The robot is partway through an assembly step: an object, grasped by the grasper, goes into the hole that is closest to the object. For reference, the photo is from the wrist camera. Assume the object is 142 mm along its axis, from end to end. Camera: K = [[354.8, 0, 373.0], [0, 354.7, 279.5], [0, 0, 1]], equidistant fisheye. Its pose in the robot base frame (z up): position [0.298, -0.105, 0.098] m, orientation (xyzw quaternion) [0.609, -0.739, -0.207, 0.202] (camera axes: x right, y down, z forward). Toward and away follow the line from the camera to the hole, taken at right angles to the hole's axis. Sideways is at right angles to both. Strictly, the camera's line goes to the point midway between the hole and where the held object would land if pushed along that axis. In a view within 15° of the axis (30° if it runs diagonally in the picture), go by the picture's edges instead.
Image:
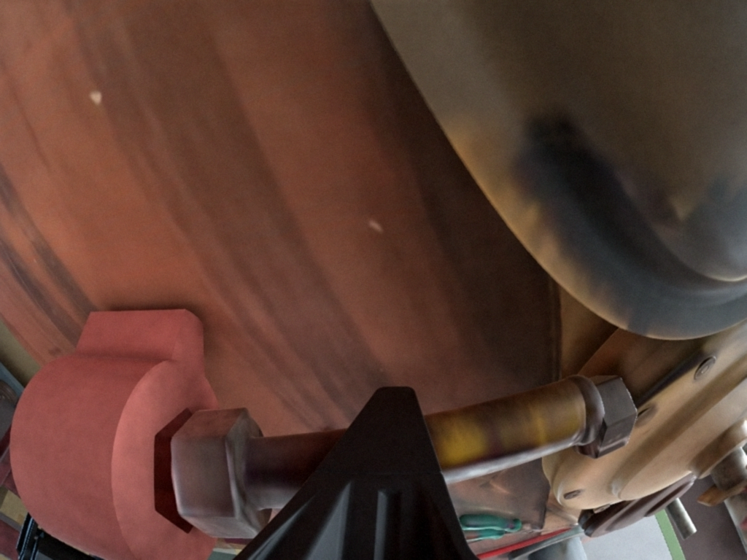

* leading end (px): [199, 474]
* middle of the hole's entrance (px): [186, 471]
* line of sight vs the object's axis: 62 deg
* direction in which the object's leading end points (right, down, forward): [-0.99, 0.15, -0.07]
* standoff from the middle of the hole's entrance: 6.4 mm
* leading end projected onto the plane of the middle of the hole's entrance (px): [183, 472]
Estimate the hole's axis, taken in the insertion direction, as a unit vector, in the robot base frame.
[0.14, 0.99, 0.00]
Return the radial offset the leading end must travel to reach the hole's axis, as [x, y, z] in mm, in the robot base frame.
[-1.6, 0.2, -1.1]
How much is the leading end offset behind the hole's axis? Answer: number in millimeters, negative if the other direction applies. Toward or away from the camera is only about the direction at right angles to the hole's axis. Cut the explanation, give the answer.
-1.9
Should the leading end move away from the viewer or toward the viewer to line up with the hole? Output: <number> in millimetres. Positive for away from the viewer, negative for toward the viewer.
1.9
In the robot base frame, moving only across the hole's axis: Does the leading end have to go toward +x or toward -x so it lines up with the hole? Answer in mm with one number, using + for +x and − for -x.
-1.6
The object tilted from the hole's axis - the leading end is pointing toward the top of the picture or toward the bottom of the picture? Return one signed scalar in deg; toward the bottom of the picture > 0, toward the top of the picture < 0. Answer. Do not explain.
6
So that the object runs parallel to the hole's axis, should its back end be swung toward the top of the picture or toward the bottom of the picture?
down
